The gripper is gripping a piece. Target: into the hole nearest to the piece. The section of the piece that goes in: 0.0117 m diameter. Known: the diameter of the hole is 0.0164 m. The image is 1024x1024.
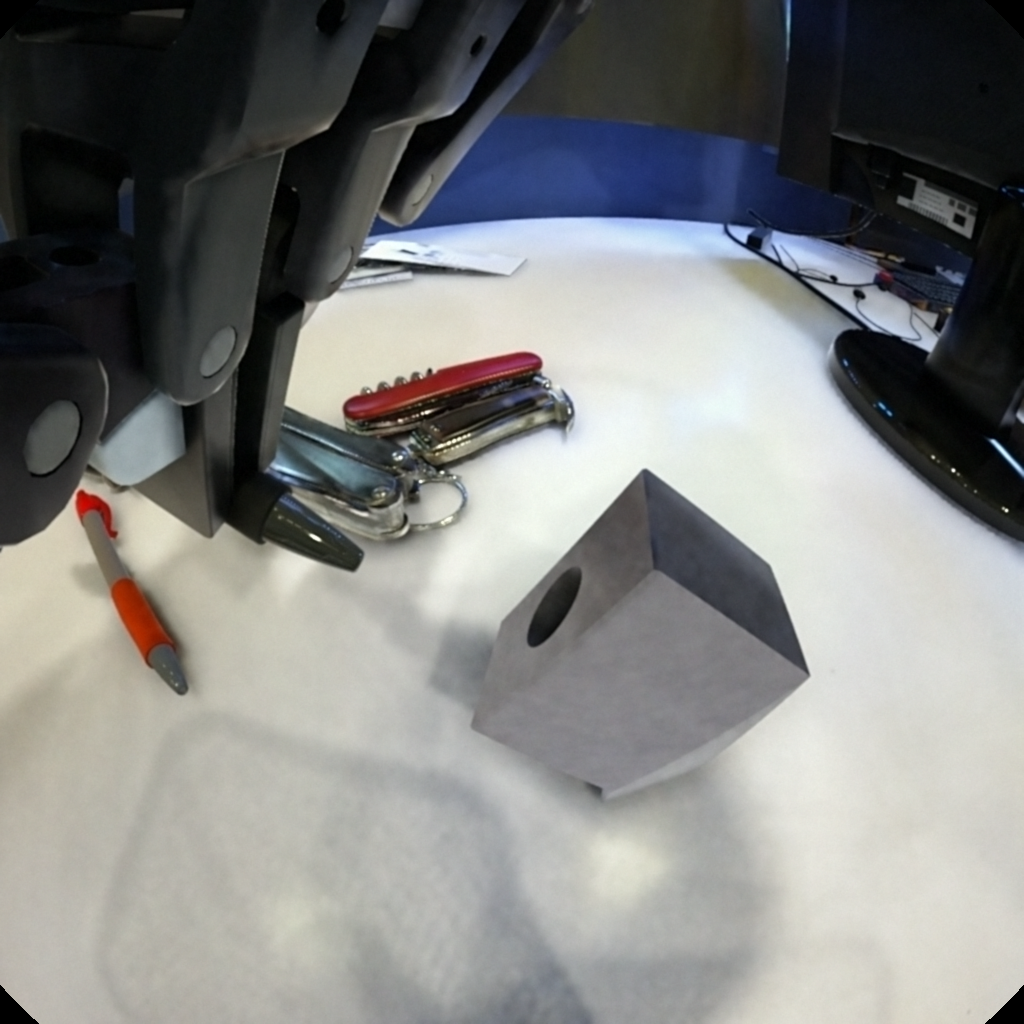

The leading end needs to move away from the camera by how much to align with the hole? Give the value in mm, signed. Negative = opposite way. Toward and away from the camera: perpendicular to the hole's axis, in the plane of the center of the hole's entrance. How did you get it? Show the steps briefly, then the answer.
Leading end at (360,563), hole at (553,606)
Gap along the axis ≈ 32.1 mm
Pushed straight in, it lands at (517,657)
Its miss has a component of 4.7 px farther from the camera
Scale that way ≈ 1.77 px/mm
Offset = 4.7 / 1.77 = 2.7 mm
Final answer: -2.7
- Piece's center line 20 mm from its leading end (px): (262,508)
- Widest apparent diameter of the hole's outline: 94 px
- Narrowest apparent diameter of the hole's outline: 30 px
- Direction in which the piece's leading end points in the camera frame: [0.87, 0.47, 0.15]
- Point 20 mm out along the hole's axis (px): (455,546)
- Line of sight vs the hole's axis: 72°
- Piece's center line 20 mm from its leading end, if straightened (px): (267,500)
